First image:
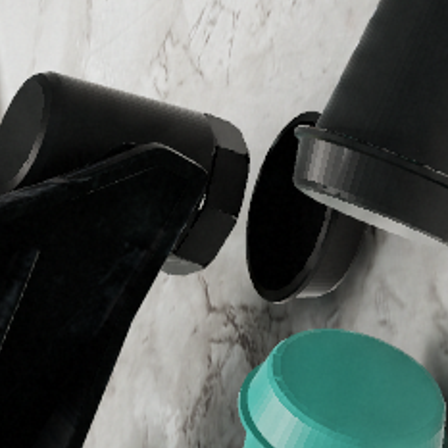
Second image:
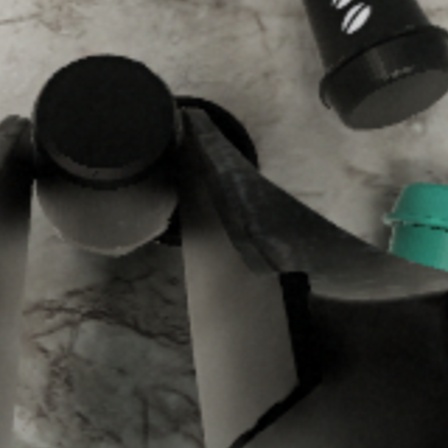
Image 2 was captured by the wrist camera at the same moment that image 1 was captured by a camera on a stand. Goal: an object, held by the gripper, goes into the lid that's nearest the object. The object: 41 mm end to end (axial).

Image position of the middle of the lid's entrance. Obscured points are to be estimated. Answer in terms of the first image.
(289, 205)
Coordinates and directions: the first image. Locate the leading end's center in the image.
(208, 201)
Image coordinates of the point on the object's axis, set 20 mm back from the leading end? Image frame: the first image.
(117, 168)
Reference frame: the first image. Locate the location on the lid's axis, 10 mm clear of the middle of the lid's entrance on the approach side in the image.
(241, 194)
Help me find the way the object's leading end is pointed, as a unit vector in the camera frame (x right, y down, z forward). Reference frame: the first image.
[0.84, 0.30, 0.46]
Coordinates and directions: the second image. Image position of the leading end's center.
(108, 189)
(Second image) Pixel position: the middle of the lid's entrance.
(183, 168)
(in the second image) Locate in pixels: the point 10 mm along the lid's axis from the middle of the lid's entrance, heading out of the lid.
(186, 157)
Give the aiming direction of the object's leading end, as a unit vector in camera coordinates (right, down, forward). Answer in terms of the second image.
[-0.02, 0.44, 0.90]
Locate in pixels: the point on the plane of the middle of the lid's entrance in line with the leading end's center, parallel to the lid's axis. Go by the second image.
(109, 196)
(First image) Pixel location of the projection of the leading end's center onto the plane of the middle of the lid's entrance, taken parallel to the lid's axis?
(246, 210)
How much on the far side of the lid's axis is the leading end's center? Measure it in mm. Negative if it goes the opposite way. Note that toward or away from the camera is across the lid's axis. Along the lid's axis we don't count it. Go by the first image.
+18
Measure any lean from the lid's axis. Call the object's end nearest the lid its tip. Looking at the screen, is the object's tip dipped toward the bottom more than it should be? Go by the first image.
Yes
